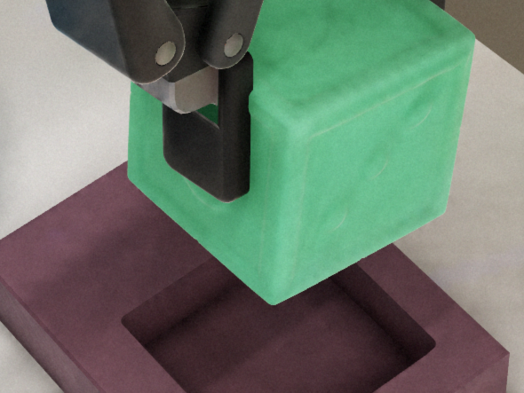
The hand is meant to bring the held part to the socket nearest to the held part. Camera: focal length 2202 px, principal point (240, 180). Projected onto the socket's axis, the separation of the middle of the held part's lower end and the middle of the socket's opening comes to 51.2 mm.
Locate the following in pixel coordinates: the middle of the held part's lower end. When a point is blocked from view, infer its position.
(285, 197)
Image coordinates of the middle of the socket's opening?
(277, 331)
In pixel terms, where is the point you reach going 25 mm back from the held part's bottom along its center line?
(293, 114)
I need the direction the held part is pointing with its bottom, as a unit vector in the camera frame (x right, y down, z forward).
[-0.05, 0.75, 0.66]
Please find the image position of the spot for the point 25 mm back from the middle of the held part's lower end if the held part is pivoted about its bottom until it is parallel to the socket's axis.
(282, 128)
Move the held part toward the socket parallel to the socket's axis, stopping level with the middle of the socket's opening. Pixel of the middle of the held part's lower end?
(290, 322)
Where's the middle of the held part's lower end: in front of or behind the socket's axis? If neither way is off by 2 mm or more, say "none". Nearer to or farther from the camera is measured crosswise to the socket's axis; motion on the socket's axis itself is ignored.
Behind
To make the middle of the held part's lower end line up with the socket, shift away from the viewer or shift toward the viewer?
Toward
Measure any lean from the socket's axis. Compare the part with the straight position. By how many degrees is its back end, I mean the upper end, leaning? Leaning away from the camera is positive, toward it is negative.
+10°
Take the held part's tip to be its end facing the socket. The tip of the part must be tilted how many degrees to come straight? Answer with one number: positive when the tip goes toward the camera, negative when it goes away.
-10°
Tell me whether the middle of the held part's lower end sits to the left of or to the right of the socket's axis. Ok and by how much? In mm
3.3 mm right
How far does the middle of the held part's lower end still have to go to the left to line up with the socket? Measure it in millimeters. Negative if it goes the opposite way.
3.3
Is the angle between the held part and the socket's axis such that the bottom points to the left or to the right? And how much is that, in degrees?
6° left
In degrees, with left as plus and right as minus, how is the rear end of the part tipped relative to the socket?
-6°
